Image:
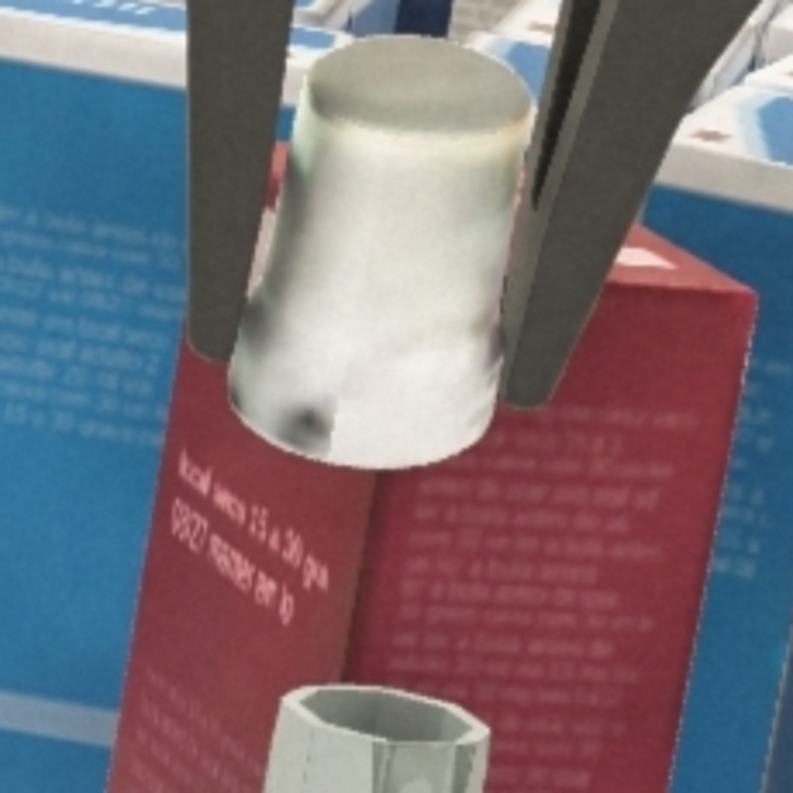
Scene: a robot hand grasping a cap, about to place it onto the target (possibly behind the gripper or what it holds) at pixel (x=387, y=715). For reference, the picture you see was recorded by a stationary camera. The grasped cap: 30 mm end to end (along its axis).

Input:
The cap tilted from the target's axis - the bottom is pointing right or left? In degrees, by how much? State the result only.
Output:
Left, 1°

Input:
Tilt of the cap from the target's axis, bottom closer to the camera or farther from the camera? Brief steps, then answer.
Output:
If it were straight, the cap would be seen about 77° from end-on
It's seen about 60° from end-on
Its tail end leans 77 - 60 = 17° closer to the camera, so its bottom points farther from the camera
So: Farther

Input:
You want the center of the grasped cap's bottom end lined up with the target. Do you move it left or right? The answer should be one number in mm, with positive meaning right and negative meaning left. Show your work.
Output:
Bottom at [358, 404], target at [387, 715]
Gap along the axis ≈ 25.3 mm
Pushed straight on, it lands at [308, 702]
Its miss has a component of 80.0 px left
Scale that way ≈ 12.3 px/mm
Offset = 80.0 / 12.3 = 6.5 mm
So: 6.5
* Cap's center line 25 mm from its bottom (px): [410, 135]
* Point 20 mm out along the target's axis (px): [427, 480]
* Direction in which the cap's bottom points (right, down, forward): [-0.13, 0.85, 0.50]
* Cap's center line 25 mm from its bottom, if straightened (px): [410, 103]
